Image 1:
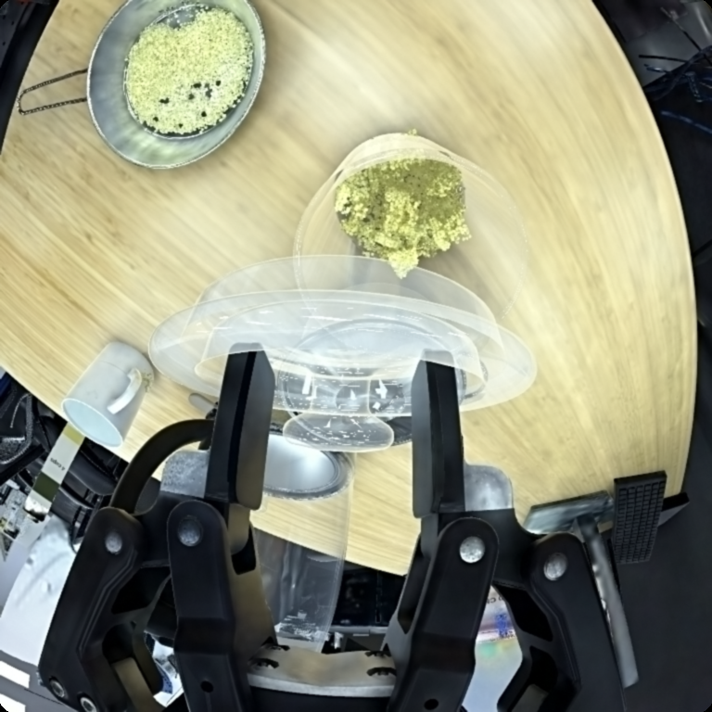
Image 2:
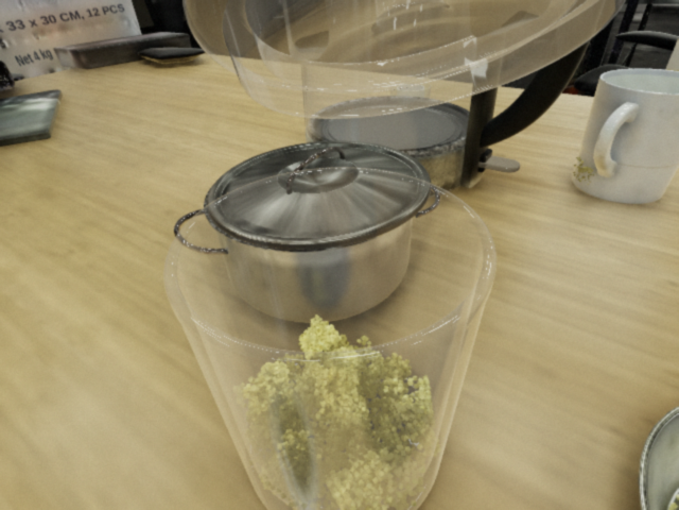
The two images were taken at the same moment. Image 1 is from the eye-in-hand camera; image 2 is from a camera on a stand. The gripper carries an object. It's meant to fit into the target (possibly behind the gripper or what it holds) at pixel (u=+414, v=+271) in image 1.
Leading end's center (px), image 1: (344, 332)
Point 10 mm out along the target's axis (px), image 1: (416, 285)
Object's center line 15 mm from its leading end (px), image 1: (340, 390)
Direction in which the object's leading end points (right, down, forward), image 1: [0.05, -0.96, 0.29]
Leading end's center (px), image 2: (417, 71)
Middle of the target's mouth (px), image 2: (329, 233)
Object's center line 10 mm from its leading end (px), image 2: (410, 23)
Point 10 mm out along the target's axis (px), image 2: (327, 200)
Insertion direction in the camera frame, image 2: [0.04, 0.80, 0.60]
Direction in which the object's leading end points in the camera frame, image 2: [0.15, 0.98, 0.10]
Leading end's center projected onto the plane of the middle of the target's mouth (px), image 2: (406, 225)
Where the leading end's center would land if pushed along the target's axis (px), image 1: (353, 264)
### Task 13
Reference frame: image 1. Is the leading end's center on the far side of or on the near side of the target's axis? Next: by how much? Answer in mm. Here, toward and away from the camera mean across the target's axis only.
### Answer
3 mm to the near side
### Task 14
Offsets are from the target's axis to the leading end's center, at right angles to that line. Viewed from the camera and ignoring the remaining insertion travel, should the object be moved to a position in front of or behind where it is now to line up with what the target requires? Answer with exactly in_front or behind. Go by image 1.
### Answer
behind
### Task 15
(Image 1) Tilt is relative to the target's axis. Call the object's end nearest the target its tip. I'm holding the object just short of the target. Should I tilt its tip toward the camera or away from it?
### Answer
Away from the camera.
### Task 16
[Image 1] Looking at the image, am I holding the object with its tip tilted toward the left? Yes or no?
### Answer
No
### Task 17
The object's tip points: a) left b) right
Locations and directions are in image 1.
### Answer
b
